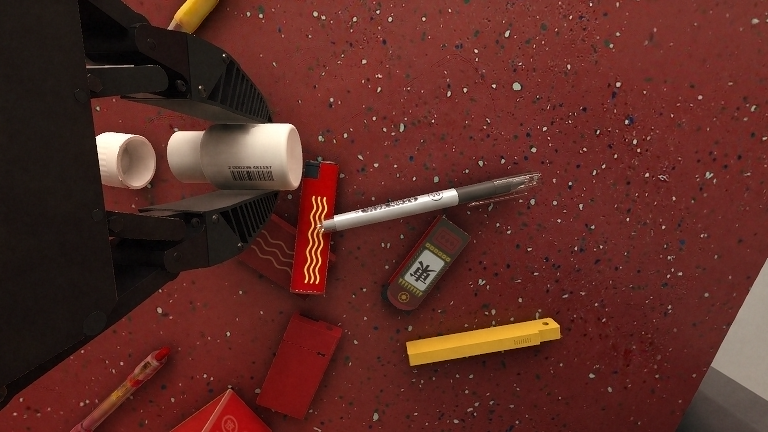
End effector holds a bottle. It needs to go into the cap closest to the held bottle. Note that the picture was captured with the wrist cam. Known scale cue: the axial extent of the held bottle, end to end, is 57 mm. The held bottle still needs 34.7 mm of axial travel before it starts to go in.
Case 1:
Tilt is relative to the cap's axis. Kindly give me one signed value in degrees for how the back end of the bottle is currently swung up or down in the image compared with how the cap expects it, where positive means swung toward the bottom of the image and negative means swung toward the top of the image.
-7.2°
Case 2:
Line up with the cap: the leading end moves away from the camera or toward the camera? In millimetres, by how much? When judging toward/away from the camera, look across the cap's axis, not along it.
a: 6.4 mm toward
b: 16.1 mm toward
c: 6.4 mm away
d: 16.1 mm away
d
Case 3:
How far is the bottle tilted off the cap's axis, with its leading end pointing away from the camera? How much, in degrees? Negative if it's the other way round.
1.3
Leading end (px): [184, 157]
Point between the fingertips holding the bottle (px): [255, 157]
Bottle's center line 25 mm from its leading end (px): [232, 157]
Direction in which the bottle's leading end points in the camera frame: [-1.00, 0.00, -0.01]
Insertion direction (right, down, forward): [-0.99, -0.12, -0.05]
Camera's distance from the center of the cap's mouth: 22.7 cm
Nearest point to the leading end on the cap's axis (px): [200, 170]
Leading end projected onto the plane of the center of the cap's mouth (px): [115, 148]
